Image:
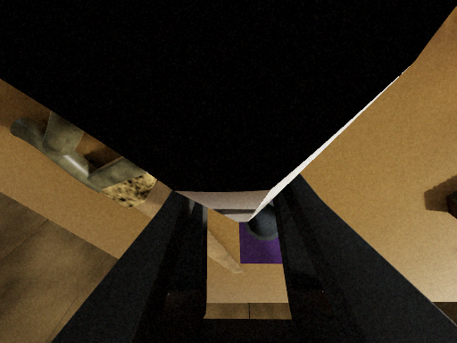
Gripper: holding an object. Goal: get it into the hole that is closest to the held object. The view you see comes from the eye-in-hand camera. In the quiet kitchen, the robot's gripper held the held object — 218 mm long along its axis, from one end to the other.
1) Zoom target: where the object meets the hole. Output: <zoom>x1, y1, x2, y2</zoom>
<zoom>170, 130, 320, 280</zoom>
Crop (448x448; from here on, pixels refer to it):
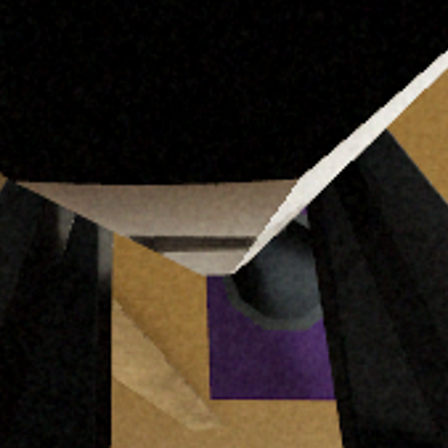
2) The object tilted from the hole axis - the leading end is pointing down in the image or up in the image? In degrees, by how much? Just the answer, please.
up, 7 degrees
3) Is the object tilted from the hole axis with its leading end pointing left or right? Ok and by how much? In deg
left, 4 degrees
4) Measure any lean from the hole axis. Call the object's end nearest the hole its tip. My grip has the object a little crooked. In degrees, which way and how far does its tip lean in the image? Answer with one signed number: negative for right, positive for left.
4°
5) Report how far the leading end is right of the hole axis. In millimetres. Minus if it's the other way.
-23.3
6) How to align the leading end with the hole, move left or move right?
right
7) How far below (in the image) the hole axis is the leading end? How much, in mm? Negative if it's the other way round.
-13.9
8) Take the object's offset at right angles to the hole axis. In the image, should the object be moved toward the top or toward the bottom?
Bottom
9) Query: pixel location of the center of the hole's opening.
[279, 265]
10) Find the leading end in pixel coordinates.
[214, 227]
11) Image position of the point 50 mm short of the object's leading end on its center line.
[210, 205]
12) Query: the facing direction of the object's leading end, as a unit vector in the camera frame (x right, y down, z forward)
[0.10, 0.34, 0.93]
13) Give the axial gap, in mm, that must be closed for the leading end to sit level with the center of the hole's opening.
Unclear when looking along the axis: about 0 to 9 mm. A side view would help.
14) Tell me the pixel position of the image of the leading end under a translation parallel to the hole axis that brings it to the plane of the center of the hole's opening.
[215, 230]
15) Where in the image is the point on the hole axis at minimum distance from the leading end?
[279, 263]
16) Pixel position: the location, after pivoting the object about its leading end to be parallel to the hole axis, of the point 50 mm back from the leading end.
[197, 184]
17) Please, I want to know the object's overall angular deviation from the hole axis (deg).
8 degrees
